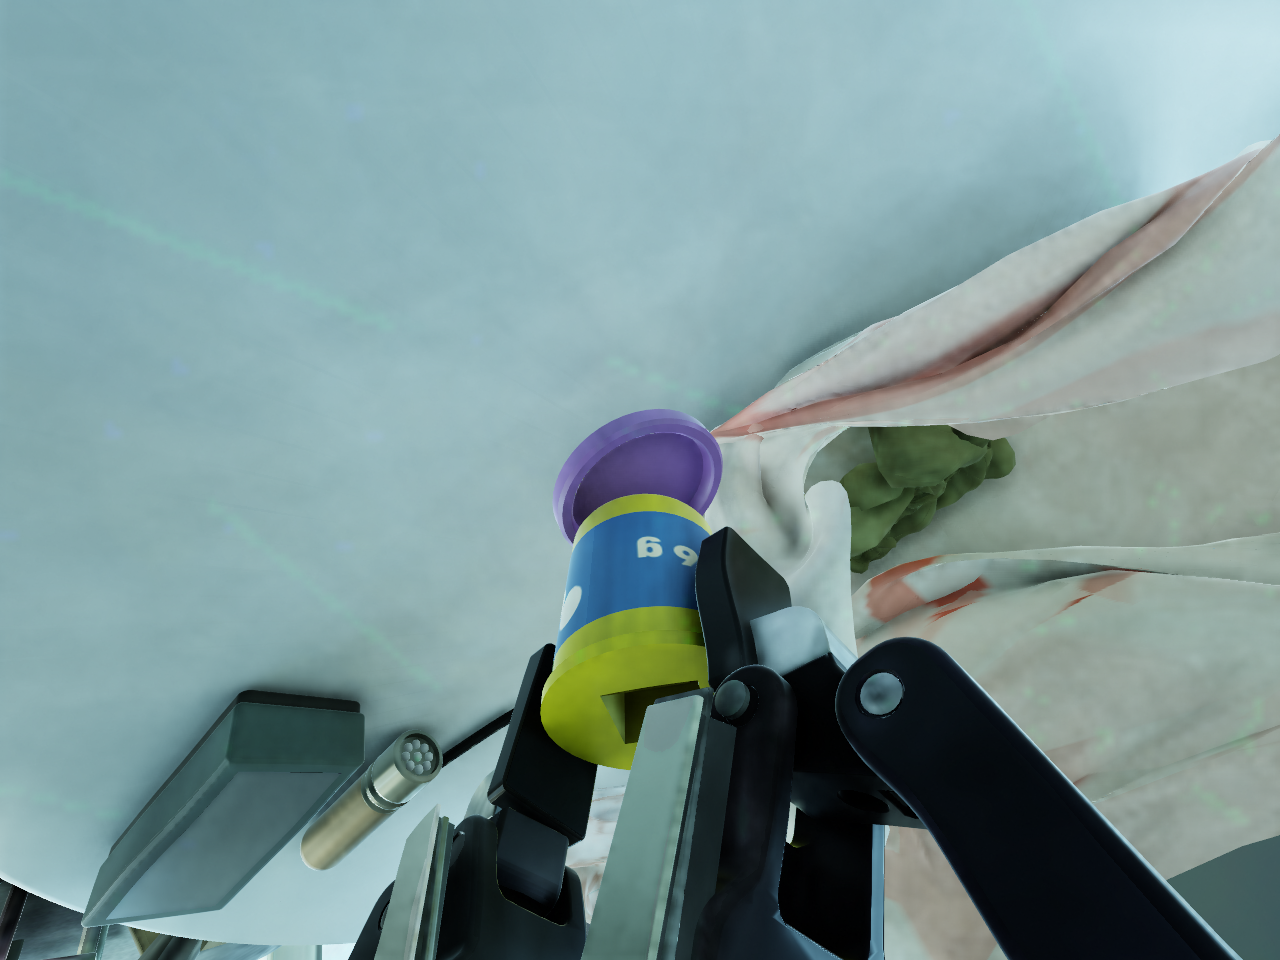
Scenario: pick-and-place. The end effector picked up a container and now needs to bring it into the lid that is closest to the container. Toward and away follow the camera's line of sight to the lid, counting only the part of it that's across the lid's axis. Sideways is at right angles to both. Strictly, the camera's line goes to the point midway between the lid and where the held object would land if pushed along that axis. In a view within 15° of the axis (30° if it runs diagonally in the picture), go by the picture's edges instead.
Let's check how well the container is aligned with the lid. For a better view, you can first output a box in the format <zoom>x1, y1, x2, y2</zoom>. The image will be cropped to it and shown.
<zoom>480, 370, 880, 770</zoom>
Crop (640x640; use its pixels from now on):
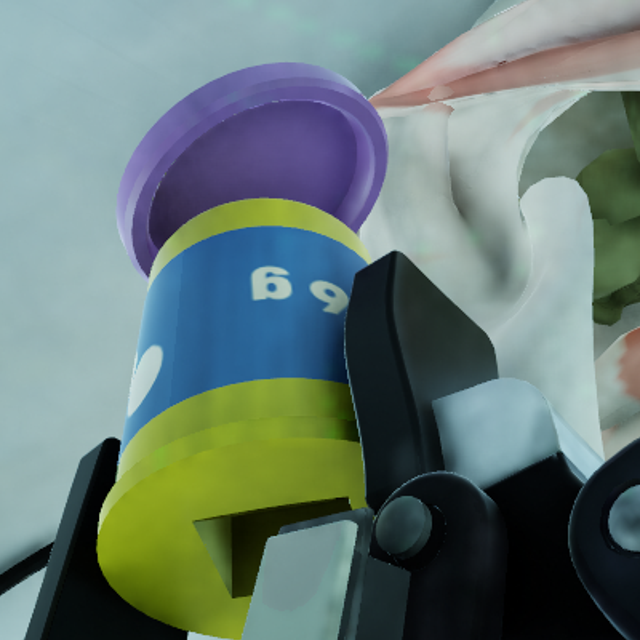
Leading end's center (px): (261, 282)
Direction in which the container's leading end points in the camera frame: [-0.03, -0.61, 0.79]
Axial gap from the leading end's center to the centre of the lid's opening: 13.2 mm
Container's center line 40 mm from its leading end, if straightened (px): (374, 490)
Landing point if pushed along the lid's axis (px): (233, 230)
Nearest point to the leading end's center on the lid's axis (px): (295, 255)
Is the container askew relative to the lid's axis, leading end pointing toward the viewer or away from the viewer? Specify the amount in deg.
Away, 12°
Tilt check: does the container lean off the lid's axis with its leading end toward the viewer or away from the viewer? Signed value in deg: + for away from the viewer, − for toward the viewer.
12
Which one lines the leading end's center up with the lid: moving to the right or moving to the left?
Right
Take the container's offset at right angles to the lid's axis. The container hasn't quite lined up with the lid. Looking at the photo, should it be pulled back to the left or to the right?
It should be pulled back to the right.
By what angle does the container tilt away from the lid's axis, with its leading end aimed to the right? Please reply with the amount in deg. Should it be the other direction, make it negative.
18
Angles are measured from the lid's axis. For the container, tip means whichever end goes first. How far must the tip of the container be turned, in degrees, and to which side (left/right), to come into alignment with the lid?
18 degrees, left
